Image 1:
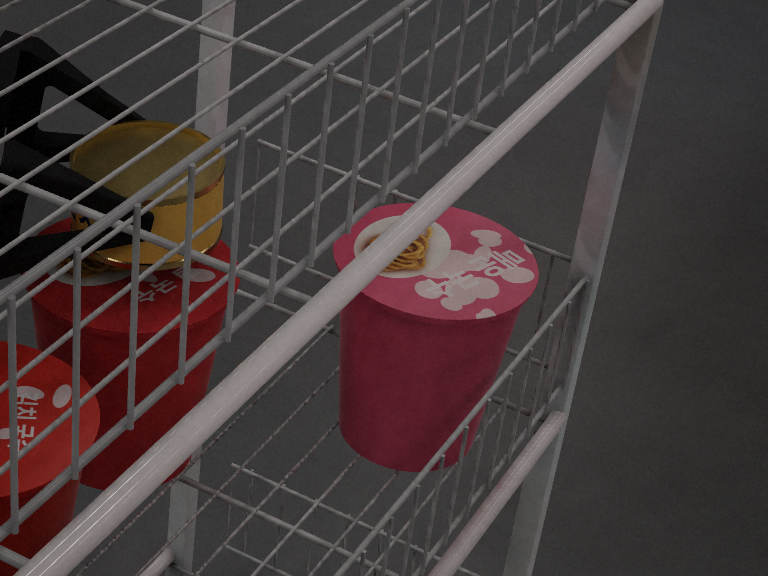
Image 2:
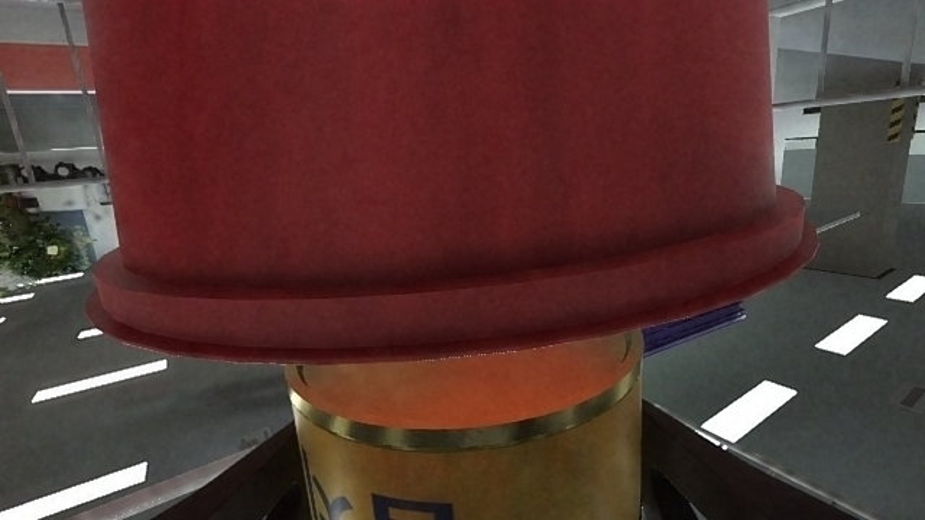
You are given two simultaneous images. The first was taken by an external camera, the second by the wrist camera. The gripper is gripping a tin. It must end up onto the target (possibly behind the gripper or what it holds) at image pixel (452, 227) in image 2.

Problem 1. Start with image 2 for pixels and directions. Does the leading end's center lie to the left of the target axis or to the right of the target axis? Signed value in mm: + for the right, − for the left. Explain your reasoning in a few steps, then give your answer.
Leading end at [462, 329], target at [452, 227]
Gap along the axis ≈ 24.1 mm
Pushed straight on, it lands at [453, 222]
Its miss has a component of 0.8 px to the right
Scale that way ≈ 4.96 px/mm
Offset = 0.8 / 4.96 = 0.2 mm
Final answer: 0.2
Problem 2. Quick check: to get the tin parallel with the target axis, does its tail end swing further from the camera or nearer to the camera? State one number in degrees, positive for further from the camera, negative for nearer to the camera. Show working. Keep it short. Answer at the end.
Leading end at [462, 329]
30 mm back along its center line: [472, 447]
If it were straight, that would be at [473, 445]
The difference has a component of 2.3 px nearer to the camera
At about 2.77 px/mm, that's 2.3 / 2.77 = 0.8 mm
Its tail end leans asin(0.8 / 30) = 2° that way, so its leading end points further from the camera
Final answer: 2
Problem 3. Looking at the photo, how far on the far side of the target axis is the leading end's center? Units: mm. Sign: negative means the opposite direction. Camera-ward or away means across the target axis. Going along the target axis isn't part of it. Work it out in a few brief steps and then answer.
Image 2: leading end at [462, 329], target at [452, 227]
Image 1: leading end at [146, 227], target at [131, 267]
Let g be the gap along the axis, d the offset away from image 2's camera, and s the offset to the right in image 2
s ≈ 0.2 mm
In image 2 it looks 22.6 mm out along the axis: 0.99 g - 0.17 d = 22.6
In image 1 it looks 6.9 mm across the axis (right is positive): 1.0 d + 0.06 s = 6.9
Solving: g = 24.0 mm, d = 6.9 mm
Final answer: 6.9
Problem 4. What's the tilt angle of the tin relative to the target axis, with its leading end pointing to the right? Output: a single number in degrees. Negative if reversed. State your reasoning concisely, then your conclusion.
Leading end at [462, 329]
30 mm back along its center line: [472, 447]
If it were straight, that would be at [473, 445]
The difference has a component of 1.1 px to the left
At about 4.2 px/mm, that's 1.1 / 4.2 = 0.3 mm
Its tail end leans asin(0.3 / 30) = 1° that way, so its leading end points to the right
Final answer: 1
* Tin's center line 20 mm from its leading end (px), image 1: [147, 193]
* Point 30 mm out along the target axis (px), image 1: [133, 216]
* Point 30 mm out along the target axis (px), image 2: [465, 368]
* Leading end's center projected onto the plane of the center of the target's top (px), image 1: [145, 267]
